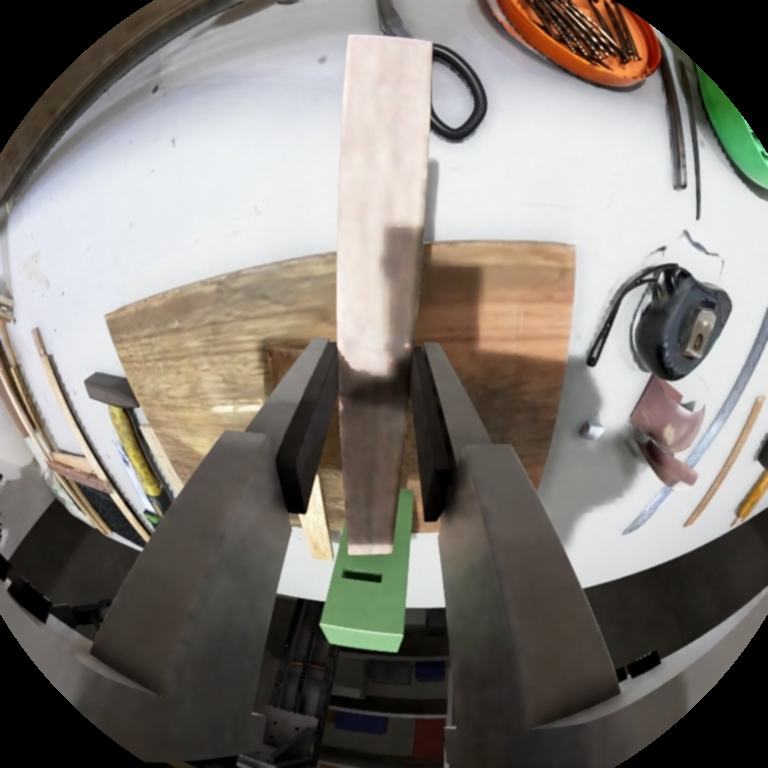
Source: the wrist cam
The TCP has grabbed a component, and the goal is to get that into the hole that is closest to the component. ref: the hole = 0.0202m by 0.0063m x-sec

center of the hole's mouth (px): (362, 575)
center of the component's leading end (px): (370, 549)
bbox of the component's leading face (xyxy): [348, 543, 392, 555]
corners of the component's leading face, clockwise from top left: (348, 545), (391, 543), (392, 553), (348, 555)
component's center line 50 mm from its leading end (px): (371, 474)
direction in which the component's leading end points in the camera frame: [-0.04, 0.88, 0.48]
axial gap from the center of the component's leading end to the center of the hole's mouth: 24.4 mm
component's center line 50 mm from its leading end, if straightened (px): (370, 475)
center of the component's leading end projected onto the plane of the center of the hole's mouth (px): (370, 572)
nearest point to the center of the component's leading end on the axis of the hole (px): (360, 553)
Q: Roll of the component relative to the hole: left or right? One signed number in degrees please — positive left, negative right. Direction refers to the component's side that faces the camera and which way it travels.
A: -11
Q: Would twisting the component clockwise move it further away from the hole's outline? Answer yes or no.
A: No
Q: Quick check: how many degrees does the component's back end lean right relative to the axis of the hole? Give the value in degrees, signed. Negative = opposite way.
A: +1
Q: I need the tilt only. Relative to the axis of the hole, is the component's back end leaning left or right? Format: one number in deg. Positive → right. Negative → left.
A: +1
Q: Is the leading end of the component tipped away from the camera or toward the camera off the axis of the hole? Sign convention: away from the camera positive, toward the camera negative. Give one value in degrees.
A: -1
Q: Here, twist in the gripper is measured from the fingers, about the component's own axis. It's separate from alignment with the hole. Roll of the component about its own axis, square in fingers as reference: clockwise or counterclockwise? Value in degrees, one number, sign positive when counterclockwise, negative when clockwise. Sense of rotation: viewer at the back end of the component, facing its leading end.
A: +6
